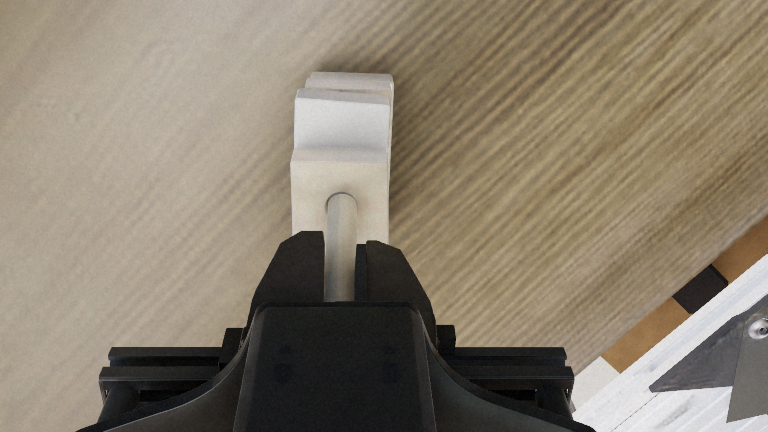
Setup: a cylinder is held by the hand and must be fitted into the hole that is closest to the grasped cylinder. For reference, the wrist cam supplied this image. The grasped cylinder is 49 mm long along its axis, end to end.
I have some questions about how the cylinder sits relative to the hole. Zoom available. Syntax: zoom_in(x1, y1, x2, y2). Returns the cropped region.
zoom_in(280, 140, 420, 280)
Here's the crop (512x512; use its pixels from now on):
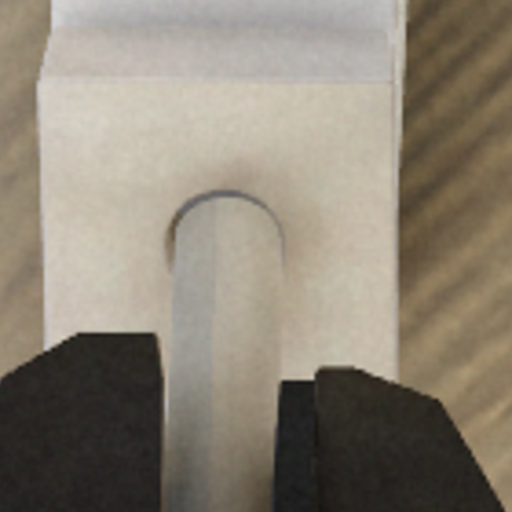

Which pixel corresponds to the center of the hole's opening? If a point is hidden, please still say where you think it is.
(224, 245)

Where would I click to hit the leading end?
(228, 239)

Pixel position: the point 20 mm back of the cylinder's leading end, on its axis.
(224, 391)

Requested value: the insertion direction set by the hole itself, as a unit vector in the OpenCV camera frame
[-0.04, -0.37, 0.93]

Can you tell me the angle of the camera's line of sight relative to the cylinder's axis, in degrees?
35.8

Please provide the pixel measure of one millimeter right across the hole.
11.9

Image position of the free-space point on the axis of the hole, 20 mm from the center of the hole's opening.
(220, 337)

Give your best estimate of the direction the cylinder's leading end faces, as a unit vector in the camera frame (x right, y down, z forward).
[-0.03, -0.60, 0.80]

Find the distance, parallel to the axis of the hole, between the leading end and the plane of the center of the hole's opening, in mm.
3 mm

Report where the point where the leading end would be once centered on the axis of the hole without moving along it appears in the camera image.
(223, 257)

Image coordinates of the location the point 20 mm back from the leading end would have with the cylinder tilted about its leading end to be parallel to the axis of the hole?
(225, 333)

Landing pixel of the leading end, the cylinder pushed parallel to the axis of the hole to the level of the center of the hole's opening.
(228, 227)

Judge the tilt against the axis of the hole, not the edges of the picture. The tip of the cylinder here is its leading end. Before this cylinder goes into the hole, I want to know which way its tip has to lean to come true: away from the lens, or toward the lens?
Away from the lens

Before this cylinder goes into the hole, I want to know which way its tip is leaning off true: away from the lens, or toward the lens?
Toward the lens

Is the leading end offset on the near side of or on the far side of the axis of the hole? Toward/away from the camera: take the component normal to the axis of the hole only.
near side

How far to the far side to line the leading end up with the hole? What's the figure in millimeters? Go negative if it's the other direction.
2
